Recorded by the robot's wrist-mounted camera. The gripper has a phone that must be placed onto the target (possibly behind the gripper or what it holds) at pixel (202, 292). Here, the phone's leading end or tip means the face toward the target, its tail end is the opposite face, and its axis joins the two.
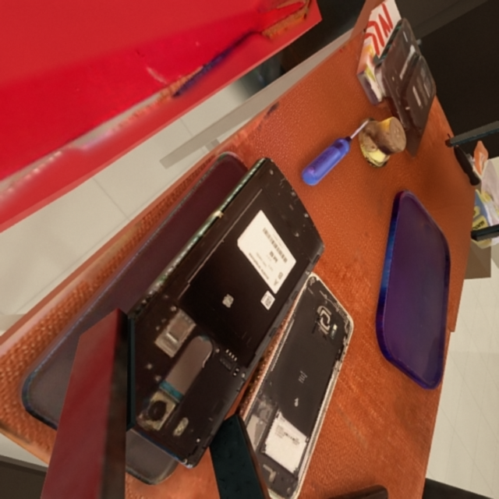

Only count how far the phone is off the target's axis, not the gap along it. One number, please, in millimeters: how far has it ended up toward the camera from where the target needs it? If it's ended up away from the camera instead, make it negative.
-6.9 mm
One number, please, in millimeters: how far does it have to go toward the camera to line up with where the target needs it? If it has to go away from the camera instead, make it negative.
+6.9 mm
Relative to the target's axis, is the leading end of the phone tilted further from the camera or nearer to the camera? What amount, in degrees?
0.5 degrees further
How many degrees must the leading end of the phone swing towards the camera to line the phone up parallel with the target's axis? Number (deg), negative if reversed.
+0.5
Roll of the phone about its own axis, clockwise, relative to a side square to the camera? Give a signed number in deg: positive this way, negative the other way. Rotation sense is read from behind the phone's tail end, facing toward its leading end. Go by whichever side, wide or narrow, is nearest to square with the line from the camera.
+32.6
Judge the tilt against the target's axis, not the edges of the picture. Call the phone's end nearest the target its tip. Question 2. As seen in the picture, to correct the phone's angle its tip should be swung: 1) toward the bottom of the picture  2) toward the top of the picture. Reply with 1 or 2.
1
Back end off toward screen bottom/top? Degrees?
Toward screen bottom, 8.3°
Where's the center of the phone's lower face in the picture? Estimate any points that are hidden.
(226, 295)
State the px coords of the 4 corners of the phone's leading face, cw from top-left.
(260, 154), (317, 244), (184, 463), (65, 383)
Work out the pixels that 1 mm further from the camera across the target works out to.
1.5
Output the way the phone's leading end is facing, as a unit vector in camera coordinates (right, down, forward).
[-0.67, 0.00, 0.75]
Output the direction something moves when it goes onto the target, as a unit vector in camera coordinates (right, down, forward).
[-0.67, 0.14, 0.73]
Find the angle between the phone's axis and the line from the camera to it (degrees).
38.7
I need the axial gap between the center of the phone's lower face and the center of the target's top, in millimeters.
12.6
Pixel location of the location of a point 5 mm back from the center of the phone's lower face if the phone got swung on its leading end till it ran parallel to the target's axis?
(232, 294)
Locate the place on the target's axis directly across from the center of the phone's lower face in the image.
(215, 290)
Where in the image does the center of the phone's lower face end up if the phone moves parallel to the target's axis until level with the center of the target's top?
(212, 296)
